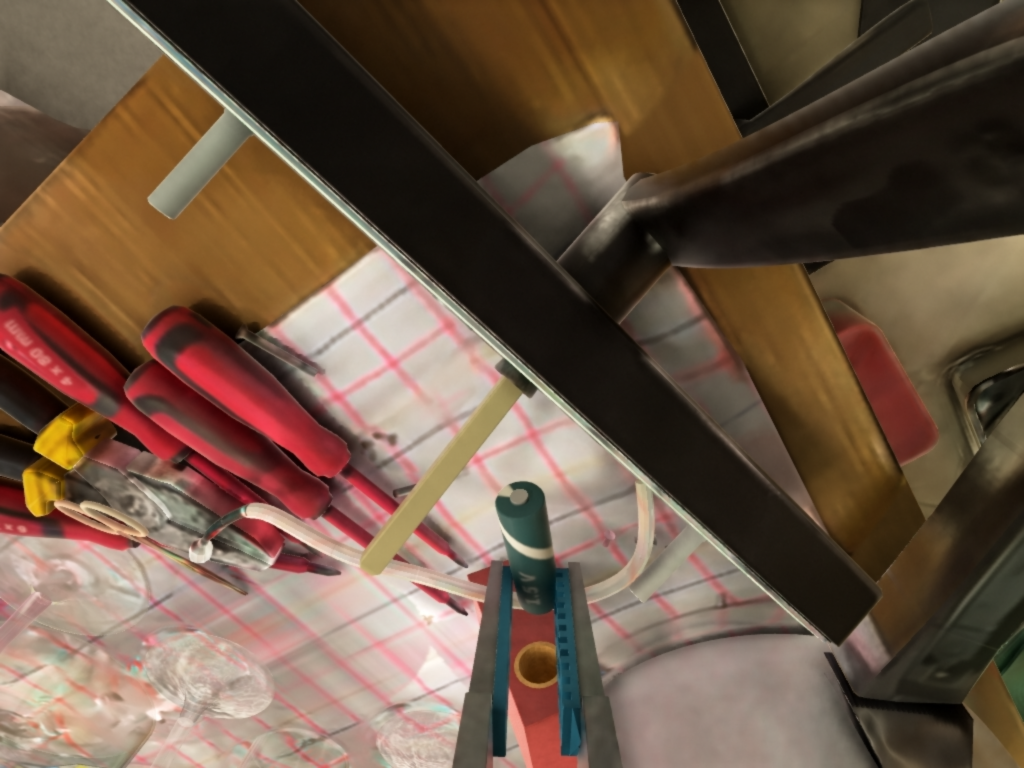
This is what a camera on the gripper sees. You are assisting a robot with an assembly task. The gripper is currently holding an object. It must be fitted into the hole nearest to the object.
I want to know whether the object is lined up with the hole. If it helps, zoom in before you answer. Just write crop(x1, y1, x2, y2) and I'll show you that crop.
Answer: crop(390, 400, 730, 740)
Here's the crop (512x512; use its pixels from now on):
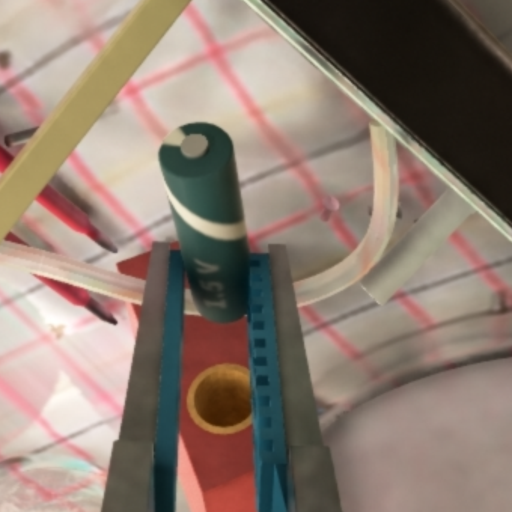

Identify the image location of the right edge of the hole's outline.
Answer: (256, 391)

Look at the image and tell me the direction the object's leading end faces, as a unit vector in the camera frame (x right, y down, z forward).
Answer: [0.14, 0.79, 0.60]

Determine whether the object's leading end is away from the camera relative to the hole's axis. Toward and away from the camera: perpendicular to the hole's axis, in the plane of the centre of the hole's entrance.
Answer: No

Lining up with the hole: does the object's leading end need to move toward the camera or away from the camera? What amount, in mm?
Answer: Away, 3 mm

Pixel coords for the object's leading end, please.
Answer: (224, 294)

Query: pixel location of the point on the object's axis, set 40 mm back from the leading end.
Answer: (199, 171)

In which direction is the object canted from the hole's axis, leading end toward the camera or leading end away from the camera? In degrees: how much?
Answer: Away, 10°

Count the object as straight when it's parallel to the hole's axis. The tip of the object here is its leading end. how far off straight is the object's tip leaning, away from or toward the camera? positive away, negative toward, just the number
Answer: +10°

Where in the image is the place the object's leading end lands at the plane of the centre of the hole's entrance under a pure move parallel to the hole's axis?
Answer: (243, 405)
